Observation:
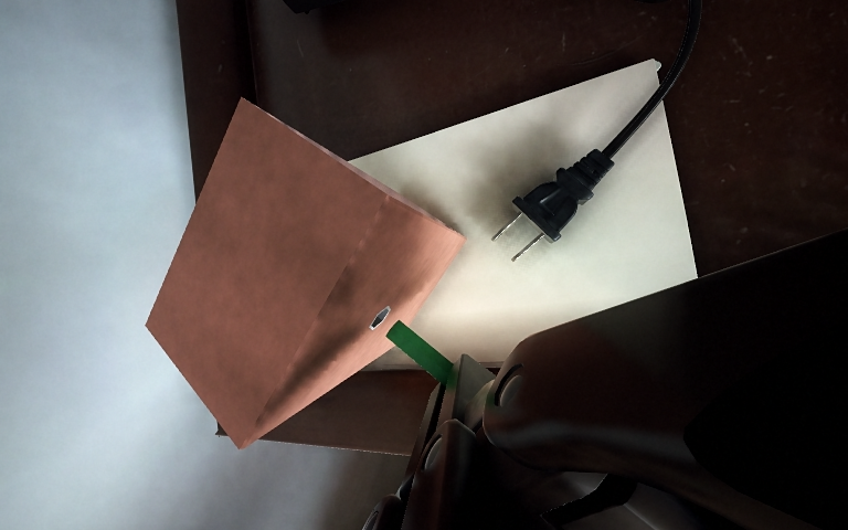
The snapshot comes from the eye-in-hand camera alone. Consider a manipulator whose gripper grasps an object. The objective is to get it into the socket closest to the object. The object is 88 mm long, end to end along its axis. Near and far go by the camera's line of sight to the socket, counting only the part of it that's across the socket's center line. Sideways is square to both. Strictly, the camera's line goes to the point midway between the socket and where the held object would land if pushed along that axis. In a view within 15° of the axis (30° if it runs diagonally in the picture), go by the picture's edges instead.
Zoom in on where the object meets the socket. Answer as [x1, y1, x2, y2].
[320, 260, 460, 400]
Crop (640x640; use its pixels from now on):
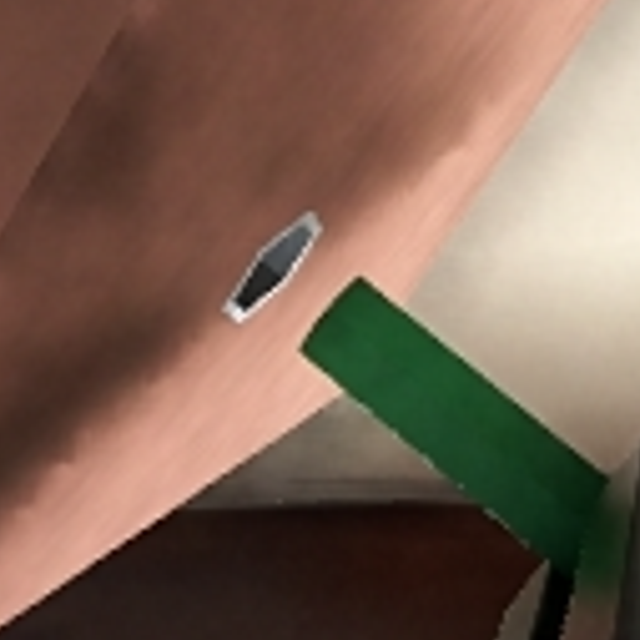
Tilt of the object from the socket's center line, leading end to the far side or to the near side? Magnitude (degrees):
5° to the near side
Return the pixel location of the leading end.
(328, 313)
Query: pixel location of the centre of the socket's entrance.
(274, 267)
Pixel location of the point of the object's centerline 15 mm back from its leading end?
(490, 448)
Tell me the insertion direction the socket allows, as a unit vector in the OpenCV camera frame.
[-0.78, -0.57, 0.27]
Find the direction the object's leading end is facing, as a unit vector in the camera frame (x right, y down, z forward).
[-0.78, -0.59, 0.18]
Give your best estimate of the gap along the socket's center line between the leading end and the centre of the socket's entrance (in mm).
6.0
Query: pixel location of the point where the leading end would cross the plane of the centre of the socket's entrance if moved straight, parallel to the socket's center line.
(268, 262)
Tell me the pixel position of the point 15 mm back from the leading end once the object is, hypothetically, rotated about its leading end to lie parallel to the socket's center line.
(488, 450)
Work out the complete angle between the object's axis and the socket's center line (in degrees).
5
